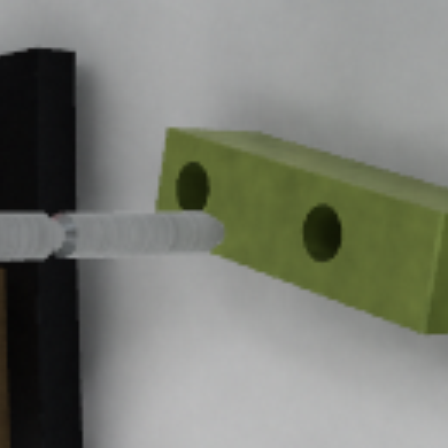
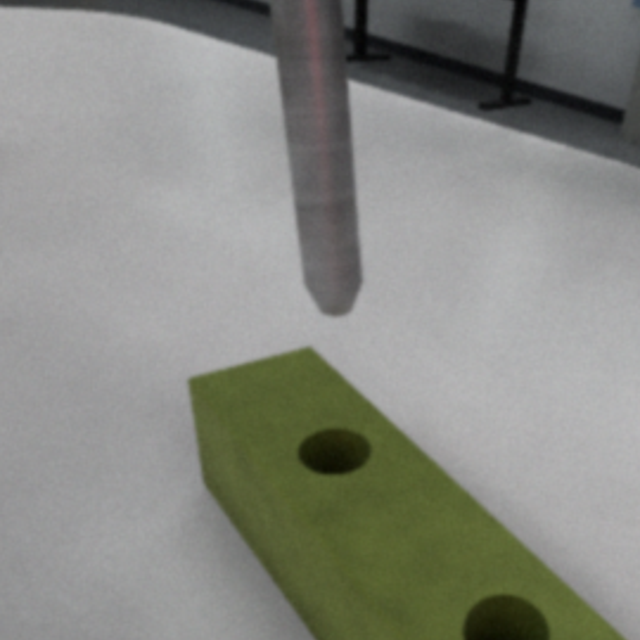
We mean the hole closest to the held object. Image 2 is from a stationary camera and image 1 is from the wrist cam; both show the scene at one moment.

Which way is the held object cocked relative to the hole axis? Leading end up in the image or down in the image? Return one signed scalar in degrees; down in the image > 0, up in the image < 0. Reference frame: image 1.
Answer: -1
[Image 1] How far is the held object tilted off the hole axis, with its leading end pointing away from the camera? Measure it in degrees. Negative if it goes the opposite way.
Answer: 9
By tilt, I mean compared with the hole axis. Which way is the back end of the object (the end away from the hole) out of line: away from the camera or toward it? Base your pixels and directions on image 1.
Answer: Toward it
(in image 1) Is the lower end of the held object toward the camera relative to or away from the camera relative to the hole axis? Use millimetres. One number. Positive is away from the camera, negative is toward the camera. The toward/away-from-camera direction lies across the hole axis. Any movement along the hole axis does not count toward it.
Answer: 0
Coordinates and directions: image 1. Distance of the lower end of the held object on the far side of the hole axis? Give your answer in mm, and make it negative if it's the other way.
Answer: 0
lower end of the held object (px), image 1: (217, 232)
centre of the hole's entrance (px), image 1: (322, 233)
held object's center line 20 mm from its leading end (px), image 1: (118, 234)
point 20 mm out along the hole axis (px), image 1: (220, 233)
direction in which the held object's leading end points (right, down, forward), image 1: [0.53, 0.01, 0.85]
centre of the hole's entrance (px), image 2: (335, 450)
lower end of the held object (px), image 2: (336, 312)
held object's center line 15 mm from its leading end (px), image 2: (322, 170)
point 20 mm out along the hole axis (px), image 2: (336, 314)
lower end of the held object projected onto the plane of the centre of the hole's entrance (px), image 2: (335, 451)
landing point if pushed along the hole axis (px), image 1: (321, 232)
